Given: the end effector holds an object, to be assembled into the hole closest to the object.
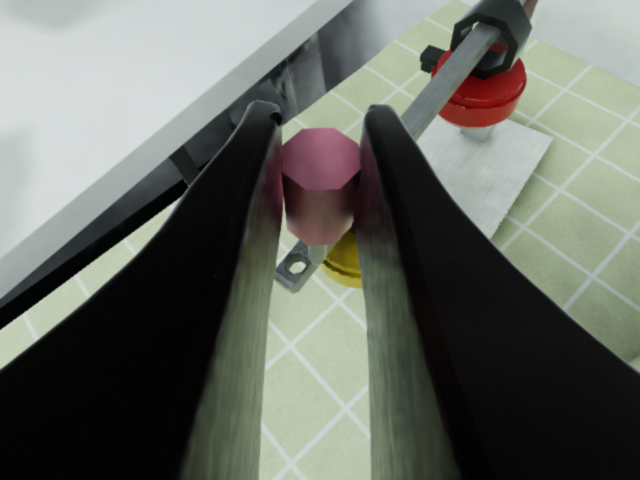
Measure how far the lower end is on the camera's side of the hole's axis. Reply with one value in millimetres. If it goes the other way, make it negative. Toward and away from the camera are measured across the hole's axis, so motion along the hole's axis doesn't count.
7
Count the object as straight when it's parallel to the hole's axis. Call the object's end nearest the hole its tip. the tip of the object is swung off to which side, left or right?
left
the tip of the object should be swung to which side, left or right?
right
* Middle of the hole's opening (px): [295, 263]
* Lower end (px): [316, 262]
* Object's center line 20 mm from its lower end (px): [318, 229]
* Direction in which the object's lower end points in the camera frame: [-0.02, 0.47, 0.88]
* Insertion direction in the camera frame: [0.11, 0.45, 0.89]
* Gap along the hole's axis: 11 mm
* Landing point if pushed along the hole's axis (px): [320, 276]
